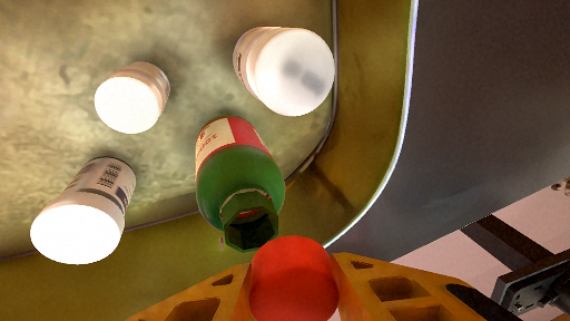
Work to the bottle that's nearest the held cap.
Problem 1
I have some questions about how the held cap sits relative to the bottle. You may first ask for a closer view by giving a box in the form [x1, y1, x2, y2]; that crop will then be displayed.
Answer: [190, 161, 350, 321]
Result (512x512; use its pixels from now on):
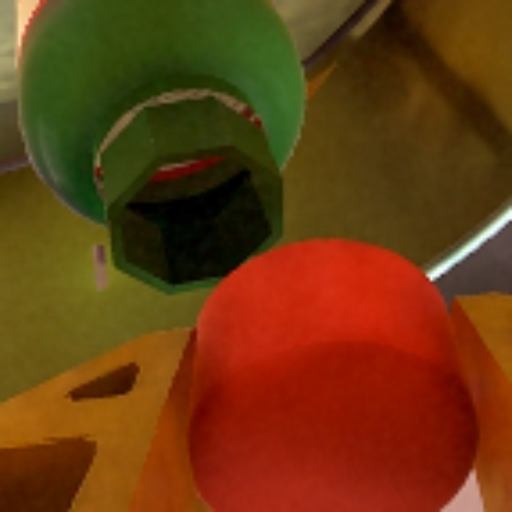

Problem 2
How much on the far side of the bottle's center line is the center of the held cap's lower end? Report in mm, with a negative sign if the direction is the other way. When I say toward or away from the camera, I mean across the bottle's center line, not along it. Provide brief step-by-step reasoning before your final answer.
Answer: Leading end at (322, 340), bottle at (198, 223)
Gap along the axis ≈ 16.7 mm
Pushed straight on, it lands at (282, 238)
Its miss has a component of 43.3 px to the far side
Scale that way ≈ 6.3 px/mm
Offset = 43.3 / 6.3 = 6.9 mm
Answer: 6.9

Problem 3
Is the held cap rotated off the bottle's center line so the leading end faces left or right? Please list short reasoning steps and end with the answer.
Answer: Leading end at (322, 340)
10 mm back along its center line: (330, 416)
If it were straight, that would be at (353, 417)
The difference has a component of 21.8 px left
At about 10.42 px/mm, that's 21.8 / 10.42 = 2.1 mm
Its back end leans asin(2.1 / 10) = 12° that way, so its leading end points right
Answer: Right

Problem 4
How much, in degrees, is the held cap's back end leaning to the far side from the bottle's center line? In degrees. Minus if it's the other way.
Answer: -6
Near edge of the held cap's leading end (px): (294, 239)
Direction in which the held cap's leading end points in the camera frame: [-0.06, -0.39, 0.92]
